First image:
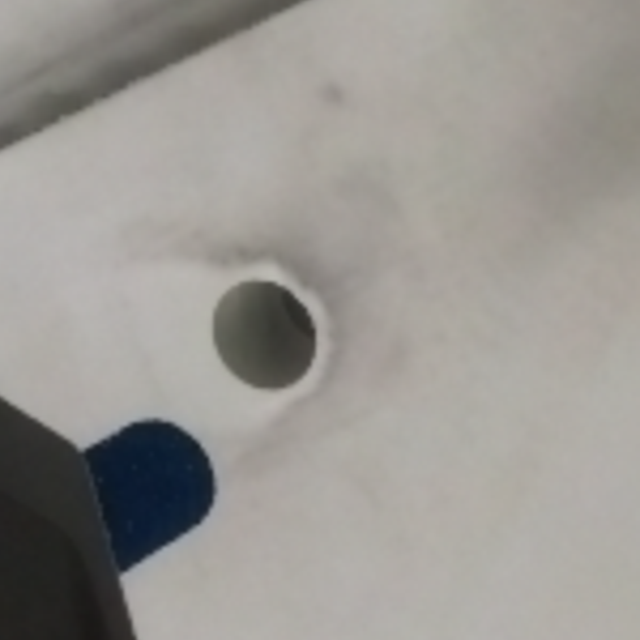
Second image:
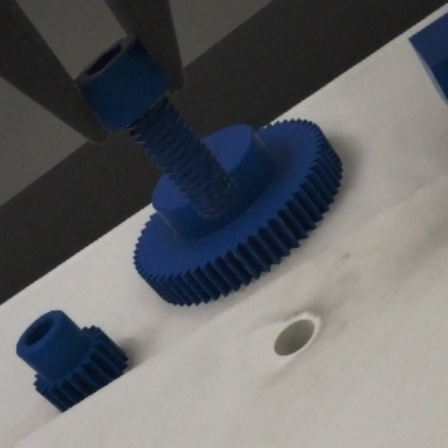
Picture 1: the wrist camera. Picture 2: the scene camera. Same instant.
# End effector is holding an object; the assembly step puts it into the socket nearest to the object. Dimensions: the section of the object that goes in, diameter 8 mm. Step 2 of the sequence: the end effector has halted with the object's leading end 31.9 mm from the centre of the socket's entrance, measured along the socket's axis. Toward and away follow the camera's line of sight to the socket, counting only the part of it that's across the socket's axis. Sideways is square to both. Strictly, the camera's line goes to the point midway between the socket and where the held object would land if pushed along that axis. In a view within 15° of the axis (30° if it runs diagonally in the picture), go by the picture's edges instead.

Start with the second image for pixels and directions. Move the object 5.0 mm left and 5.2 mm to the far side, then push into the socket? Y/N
Yes. It's already straight, so go ahead.
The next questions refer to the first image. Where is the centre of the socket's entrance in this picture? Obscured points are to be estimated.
(262, 335)
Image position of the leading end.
(163, 474)
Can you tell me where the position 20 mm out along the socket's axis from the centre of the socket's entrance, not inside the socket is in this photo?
(148, 404)
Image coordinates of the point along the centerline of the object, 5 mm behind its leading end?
(127, 496)
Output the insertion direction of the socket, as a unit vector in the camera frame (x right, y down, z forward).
[0.54, -0.15, 0.83]
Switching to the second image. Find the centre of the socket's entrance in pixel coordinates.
(293, 336)
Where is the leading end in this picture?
(221, 203)
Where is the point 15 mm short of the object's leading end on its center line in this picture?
(161, 131)
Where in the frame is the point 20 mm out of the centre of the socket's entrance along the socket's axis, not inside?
(231, 262)
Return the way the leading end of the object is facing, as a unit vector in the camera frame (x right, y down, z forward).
[0.54, 0.63, 0.55]
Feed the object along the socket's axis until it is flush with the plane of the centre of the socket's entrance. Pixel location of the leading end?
(324, 331)
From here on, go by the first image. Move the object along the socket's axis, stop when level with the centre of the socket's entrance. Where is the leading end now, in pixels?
(347, 353)
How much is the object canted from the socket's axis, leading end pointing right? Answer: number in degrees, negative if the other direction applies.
2
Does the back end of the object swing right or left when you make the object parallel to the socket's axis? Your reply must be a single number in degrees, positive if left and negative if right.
-2
